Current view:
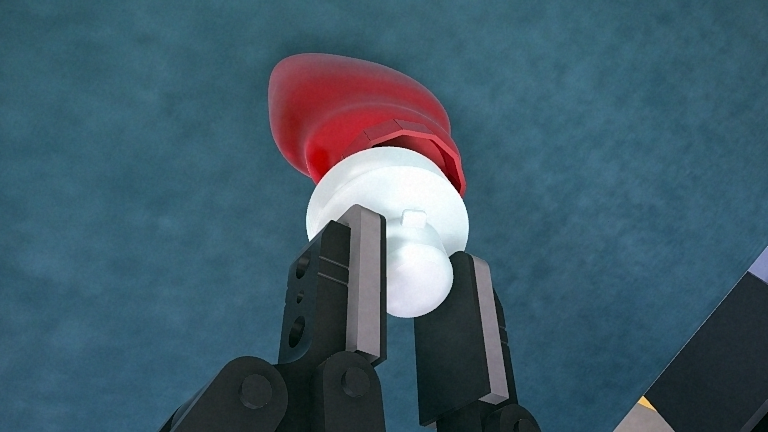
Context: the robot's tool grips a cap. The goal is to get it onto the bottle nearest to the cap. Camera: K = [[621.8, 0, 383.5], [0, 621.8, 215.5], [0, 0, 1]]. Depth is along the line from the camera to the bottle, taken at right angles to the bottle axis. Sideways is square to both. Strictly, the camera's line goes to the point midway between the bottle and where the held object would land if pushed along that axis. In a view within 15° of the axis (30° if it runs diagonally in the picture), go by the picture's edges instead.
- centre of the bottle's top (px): (404, 192)
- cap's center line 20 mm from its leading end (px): (398, 252)
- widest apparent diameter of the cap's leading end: 150 px
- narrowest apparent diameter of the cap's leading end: 128 px
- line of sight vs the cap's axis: 31 deg
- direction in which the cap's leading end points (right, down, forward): [-0.23, -0.46, 0.86]
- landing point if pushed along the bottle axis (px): (378, 210)
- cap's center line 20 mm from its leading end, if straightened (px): (395, 245)

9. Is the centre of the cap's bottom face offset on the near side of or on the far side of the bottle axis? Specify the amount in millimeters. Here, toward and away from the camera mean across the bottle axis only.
far side, 1 mm

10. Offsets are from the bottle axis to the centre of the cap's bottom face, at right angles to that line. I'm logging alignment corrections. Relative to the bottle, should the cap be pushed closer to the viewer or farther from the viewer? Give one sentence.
It should be pushed closer to the viewer.

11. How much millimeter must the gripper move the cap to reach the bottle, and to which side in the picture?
9 mm to the right

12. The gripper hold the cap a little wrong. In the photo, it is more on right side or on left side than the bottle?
Left side

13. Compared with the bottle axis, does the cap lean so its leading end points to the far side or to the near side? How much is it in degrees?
near side, 7 deg
